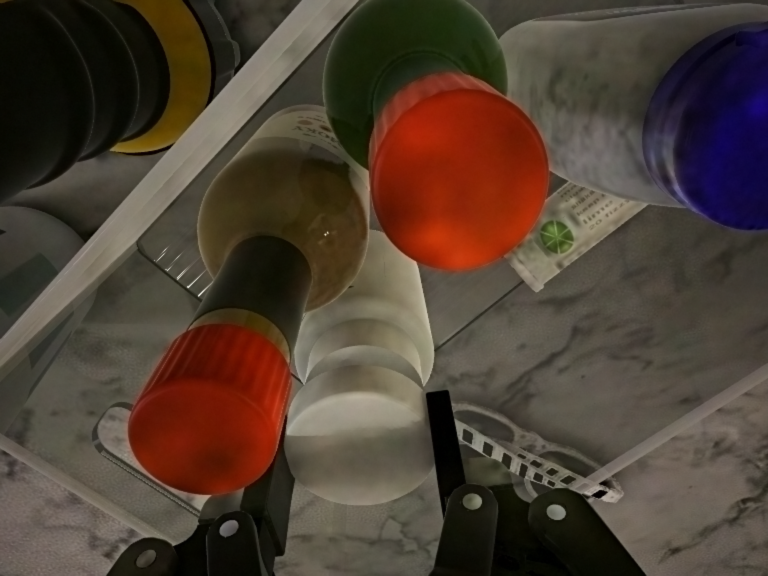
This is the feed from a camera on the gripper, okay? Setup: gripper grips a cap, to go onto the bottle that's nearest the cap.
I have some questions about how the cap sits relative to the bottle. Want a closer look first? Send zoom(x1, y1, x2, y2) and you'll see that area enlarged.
zoom(280, 290, 500, 510)
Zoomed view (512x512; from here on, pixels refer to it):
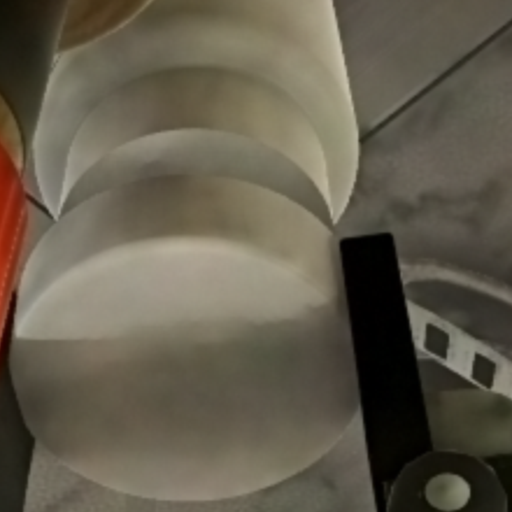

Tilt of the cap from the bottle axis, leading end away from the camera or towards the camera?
towards

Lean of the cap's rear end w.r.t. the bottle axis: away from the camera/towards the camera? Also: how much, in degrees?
away, 3°

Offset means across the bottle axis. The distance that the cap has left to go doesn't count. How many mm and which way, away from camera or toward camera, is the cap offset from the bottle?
2 mm away from the camera.

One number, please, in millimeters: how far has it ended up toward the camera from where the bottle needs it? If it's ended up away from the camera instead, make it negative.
-2 mm

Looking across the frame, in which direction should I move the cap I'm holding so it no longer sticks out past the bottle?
To the right.

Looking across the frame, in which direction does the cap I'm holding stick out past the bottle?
To the left.

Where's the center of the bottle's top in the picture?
x=195, y=248

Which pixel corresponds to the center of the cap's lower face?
x=189, y=308

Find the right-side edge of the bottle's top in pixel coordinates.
x=336, y=250

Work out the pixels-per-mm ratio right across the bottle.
6.9

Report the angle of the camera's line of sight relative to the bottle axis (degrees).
37°

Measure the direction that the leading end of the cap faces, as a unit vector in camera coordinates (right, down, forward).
[-0.02, -0.48, 0.88]

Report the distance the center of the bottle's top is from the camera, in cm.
19.4 cm

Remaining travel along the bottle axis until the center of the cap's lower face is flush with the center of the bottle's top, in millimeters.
10 mm

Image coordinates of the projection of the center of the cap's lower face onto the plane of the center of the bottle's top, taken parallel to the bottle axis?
x=190, y=262
